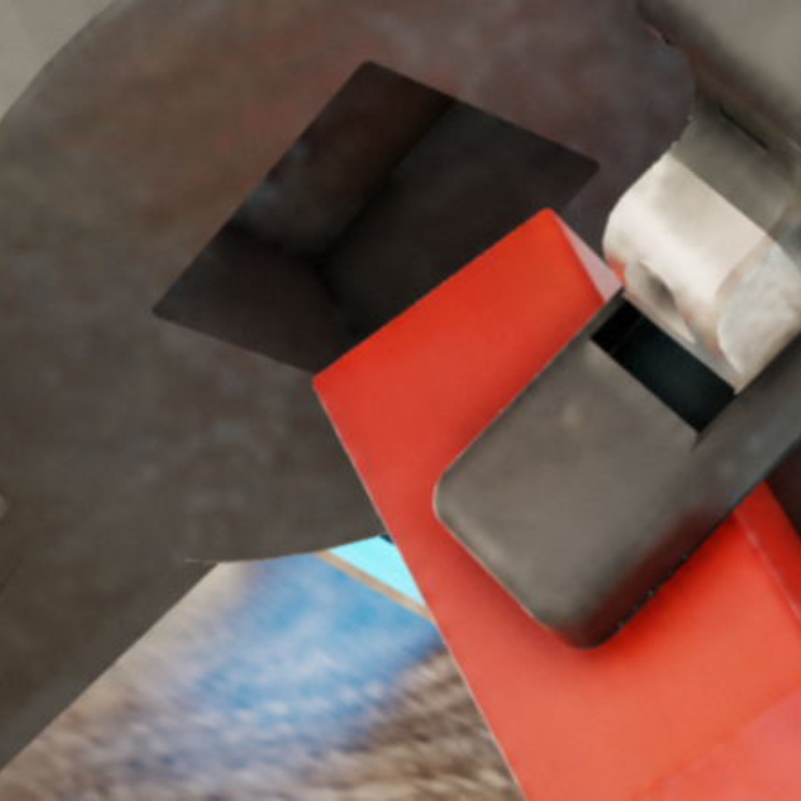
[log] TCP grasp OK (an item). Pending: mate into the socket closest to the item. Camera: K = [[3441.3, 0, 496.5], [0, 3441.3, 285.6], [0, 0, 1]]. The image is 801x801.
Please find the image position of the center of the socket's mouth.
x=379, y=238
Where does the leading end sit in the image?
x=495, y=354
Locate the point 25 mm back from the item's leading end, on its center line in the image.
x=597, y=535
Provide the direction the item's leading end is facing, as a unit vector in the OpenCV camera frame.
[-0.39, -0.67, 0.63]
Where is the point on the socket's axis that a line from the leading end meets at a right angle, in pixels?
x=435, y=334
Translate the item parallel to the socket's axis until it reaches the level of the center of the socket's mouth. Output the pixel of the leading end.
x=438, y=259
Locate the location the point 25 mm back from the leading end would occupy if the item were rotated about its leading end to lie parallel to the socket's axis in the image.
x=599, y=531
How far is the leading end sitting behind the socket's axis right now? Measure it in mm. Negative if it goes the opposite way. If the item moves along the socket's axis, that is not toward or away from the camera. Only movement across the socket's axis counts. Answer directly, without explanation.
7.6
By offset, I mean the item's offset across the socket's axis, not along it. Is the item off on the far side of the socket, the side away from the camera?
Yes
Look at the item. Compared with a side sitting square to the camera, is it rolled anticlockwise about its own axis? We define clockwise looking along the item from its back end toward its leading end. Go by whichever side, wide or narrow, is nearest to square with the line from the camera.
Yes
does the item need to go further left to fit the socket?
yes
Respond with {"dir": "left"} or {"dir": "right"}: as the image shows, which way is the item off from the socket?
{"dir": "right"}
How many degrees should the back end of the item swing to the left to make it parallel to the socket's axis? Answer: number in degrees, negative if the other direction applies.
-1
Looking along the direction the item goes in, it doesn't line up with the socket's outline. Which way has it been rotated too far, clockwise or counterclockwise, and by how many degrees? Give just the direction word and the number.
clockwise 16
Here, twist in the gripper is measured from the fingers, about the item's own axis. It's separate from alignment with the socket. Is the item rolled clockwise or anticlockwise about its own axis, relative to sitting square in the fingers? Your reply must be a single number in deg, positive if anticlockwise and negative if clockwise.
0
